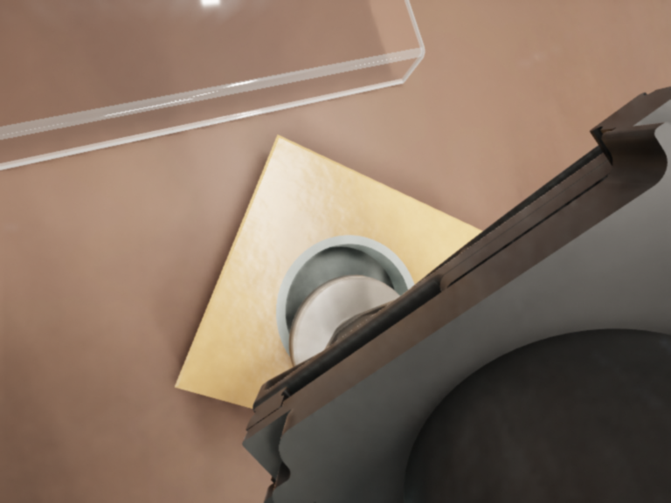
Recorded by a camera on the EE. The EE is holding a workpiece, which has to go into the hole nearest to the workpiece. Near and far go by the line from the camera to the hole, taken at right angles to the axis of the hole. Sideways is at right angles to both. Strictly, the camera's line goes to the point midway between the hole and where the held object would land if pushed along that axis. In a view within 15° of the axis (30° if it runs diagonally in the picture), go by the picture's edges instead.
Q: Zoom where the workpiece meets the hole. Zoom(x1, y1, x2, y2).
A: zoom(160, 183, 480, 503)
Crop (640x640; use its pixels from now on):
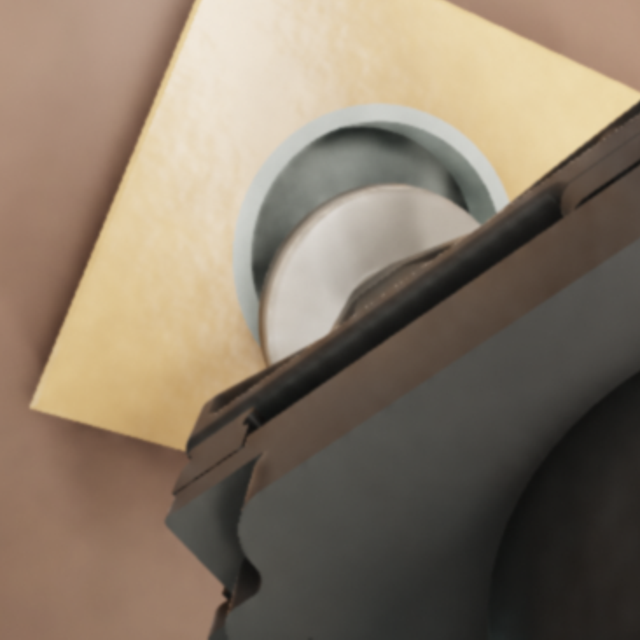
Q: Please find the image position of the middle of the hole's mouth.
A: (383, 252)
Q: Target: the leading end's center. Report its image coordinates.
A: (387, 313)
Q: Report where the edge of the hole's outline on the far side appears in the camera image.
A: (495, 294)
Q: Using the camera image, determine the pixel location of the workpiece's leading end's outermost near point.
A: (266, 271)
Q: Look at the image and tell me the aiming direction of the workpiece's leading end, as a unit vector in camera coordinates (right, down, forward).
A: [-0.28, 0.05, 0.96]
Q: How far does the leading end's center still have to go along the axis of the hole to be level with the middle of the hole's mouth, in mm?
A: 4.4 mm
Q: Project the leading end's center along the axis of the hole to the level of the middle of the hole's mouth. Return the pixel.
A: (381, 310)
